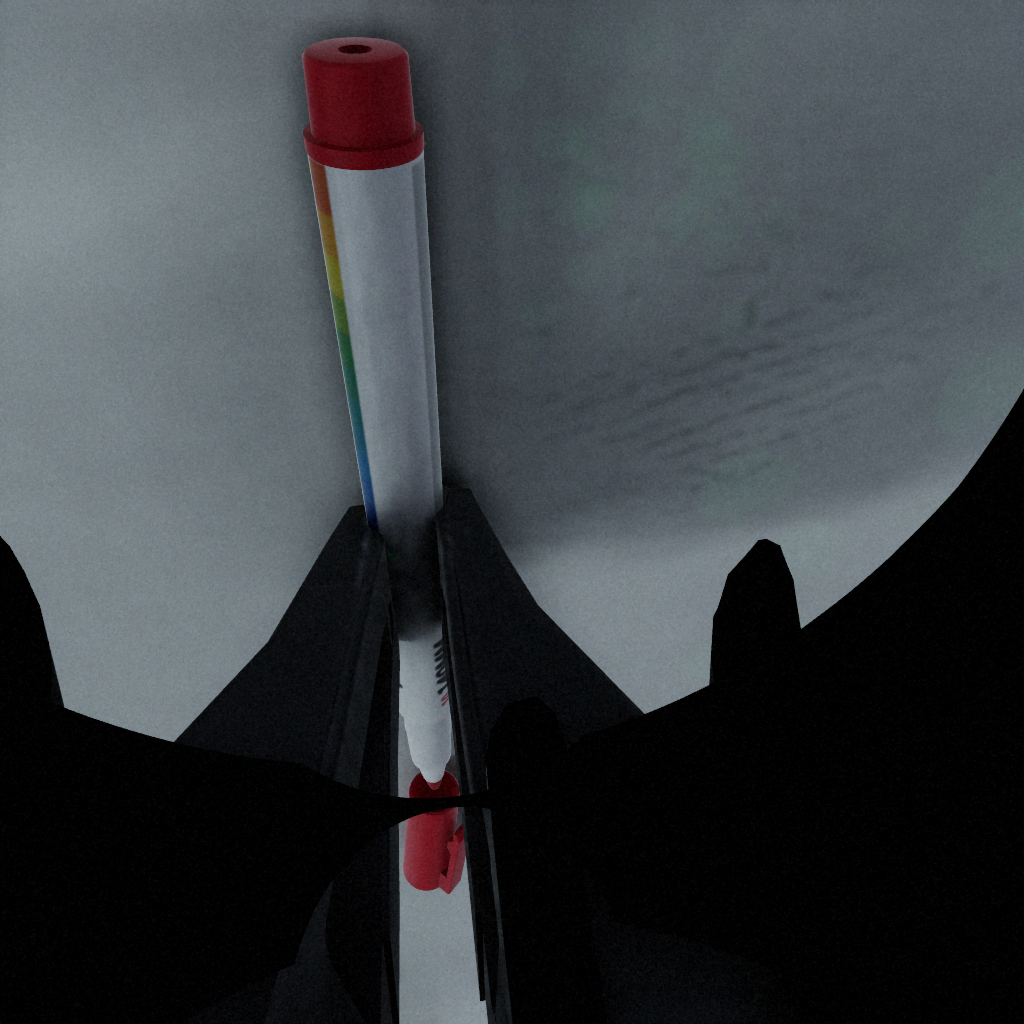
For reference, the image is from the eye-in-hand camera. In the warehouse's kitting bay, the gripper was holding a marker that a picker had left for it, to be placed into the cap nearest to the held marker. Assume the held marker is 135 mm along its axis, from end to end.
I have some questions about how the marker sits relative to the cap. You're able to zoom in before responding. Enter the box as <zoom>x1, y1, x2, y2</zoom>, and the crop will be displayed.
<zoom>320, 730, 490, 900</zoom>
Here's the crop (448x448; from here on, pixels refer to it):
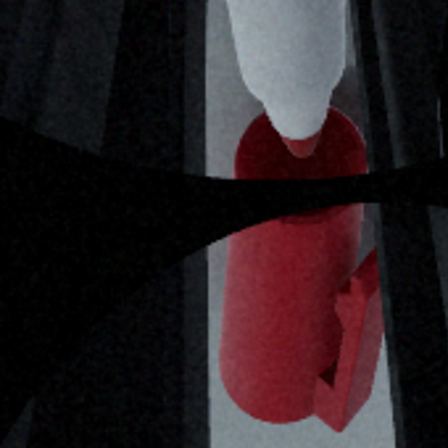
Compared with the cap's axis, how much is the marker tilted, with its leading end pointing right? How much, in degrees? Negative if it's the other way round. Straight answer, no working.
5
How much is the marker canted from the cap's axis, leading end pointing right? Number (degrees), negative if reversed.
5
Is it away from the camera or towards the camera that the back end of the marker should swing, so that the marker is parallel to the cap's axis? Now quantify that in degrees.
2 degrees away
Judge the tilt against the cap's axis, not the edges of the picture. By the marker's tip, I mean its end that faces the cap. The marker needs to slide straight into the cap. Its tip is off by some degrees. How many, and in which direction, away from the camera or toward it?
2 degrees, away from the camera.
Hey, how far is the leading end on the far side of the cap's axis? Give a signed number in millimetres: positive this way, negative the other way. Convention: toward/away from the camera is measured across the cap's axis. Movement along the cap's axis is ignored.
-0.4
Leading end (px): (302, 149)
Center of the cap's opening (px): (301, 160)
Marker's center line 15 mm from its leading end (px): (293, 61)
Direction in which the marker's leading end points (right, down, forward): [-0.03, 0.71, 0.71]
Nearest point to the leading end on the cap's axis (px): (302, 145)
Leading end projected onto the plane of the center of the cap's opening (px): (301, 165)
